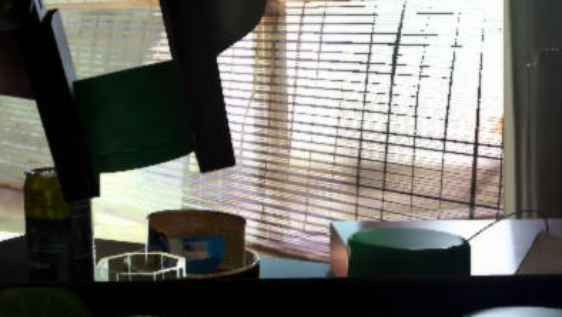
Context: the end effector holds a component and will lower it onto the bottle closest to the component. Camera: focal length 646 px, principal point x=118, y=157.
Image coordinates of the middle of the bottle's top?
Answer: x=140, y=262
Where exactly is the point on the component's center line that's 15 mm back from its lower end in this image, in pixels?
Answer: x=127, y=92
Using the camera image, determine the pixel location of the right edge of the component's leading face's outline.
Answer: x=197, y=148
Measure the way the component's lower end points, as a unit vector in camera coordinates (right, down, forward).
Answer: [0.21, 0.97, 0.13]
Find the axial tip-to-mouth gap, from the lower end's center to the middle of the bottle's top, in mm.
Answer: 22.4 mm
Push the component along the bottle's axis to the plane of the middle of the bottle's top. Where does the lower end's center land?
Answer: x=146, y=260
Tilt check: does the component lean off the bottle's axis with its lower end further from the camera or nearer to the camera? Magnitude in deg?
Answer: Further, 3°
